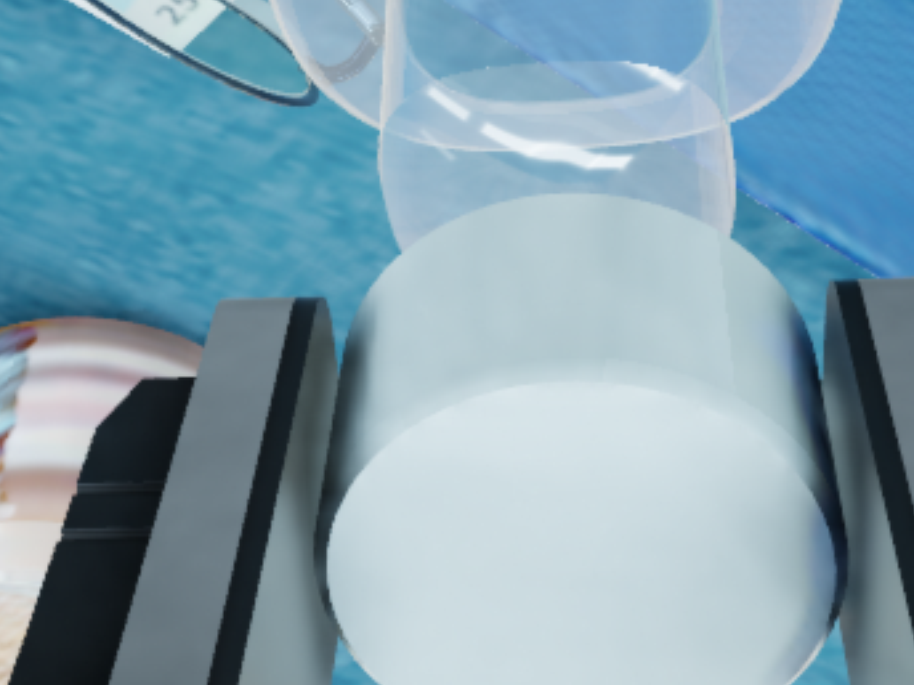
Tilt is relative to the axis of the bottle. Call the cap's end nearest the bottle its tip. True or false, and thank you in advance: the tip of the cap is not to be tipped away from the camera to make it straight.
True
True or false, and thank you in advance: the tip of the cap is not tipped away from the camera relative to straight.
False
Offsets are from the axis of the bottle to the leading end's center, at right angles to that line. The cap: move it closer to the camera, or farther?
Closer
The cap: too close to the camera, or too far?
Too far
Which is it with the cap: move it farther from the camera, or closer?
Move it closer to the camera, 7.5 mm.
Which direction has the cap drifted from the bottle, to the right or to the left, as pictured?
It has drifted to the right.
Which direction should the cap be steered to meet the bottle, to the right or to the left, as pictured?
It should be steered to the left.
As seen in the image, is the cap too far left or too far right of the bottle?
Too far right
